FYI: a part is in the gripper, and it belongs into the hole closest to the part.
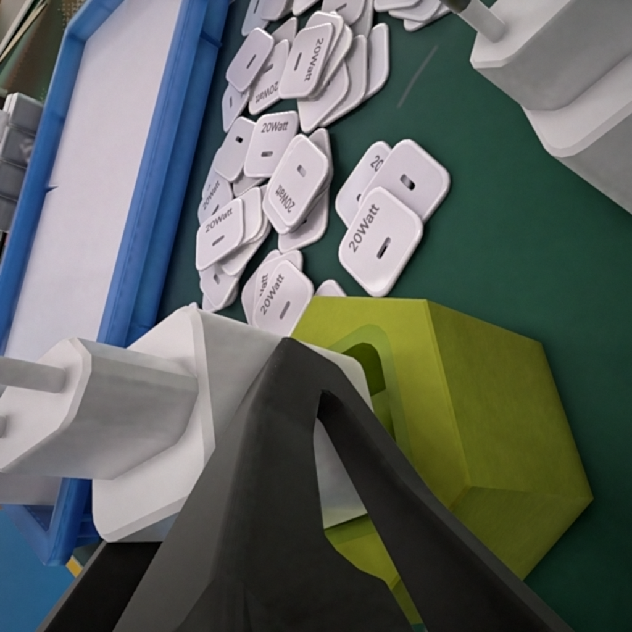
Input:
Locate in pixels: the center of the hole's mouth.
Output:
(332, 439)

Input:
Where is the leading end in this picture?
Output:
(319, 447)

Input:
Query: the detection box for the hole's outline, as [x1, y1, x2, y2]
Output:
[276, 332, 407, 542]

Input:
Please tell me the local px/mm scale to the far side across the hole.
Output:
2.8

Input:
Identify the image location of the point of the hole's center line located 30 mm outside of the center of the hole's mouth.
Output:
(220, 423)

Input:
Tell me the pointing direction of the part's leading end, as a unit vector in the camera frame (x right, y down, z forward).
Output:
[0.67, 0.25, 0.70]

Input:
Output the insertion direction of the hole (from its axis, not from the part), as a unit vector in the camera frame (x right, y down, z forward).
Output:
[0.77, 0.23, 0.60]

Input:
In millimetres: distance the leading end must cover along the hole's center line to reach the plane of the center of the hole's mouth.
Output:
7.8 mm

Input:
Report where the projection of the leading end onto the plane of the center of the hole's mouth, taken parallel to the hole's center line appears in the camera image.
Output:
(345, 451)

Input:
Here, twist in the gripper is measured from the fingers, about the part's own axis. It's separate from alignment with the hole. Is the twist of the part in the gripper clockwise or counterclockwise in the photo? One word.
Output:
clockwise

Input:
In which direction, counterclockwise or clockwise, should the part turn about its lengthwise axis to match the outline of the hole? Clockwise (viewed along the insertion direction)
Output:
clockwise

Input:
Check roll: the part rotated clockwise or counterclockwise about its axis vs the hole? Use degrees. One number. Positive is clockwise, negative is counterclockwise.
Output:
-2

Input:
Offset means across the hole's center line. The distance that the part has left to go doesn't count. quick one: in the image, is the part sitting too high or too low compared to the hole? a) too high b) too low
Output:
b

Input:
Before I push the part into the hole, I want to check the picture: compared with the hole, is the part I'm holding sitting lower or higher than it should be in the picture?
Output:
lower

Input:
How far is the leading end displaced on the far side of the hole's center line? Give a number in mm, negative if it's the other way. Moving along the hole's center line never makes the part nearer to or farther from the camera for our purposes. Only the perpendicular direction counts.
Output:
-5.1

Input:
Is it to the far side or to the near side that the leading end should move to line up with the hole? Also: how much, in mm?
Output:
far side, 5.1 mm

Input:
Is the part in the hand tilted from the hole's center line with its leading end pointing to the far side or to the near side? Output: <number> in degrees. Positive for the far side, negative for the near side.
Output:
8

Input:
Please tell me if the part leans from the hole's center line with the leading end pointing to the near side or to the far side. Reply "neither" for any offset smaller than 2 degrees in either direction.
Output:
far side
